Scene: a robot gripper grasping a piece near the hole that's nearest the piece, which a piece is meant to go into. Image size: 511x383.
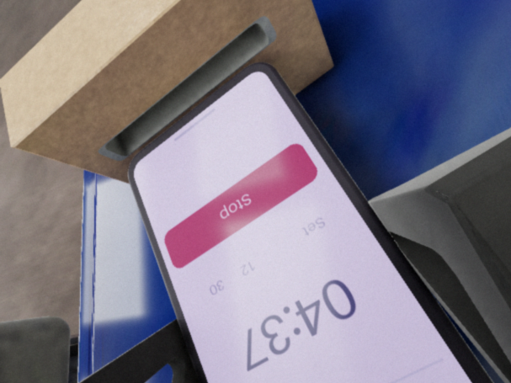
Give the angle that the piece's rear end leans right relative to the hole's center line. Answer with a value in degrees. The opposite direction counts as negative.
0
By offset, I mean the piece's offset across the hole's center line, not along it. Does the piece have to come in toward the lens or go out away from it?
in
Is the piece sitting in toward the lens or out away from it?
out
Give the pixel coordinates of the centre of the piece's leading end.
[193, 114]
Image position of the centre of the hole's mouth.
[184, 96]
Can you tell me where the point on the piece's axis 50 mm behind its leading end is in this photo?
[242, 211]
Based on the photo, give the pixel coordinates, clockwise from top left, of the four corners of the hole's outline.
[101, 147], [257, 20], [270, 42], [125, 157]
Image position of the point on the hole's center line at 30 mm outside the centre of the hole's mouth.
[211, 150]
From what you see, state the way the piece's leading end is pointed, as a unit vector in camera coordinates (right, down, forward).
[-0.45, -0.81, 0.39]
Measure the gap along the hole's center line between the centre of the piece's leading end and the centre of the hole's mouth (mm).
6 mm
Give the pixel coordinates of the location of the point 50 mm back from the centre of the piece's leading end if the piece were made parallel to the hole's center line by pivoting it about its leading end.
[241, 211]
